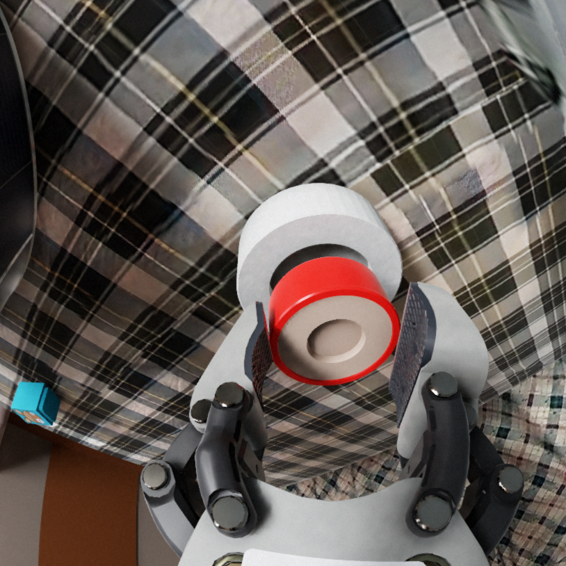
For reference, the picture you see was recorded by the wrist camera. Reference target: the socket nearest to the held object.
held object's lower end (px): (326, 305)
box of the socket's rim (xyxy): [269, 243, 373, 323]
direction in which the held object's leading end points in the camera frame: [-0.19, -0.61, 0.77]
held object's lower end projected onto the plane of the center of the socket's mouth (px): (320, 278)

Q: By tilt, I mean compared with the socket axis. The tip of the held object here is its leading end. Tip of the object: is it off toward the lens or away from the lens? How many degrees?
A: Away from the lens, 7°

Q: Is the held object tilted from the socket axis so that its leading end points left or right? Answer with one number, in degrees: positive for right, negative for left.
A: -1

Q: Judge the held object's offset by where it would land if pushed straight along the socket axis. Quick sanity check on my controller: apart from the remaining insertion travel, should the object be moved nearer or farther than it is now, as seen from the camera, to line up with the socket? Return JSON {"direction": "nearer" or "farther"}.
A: {"direction": "farther"}

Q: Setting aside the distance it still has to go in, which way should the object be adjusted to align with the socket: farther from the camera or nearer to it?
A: Farther
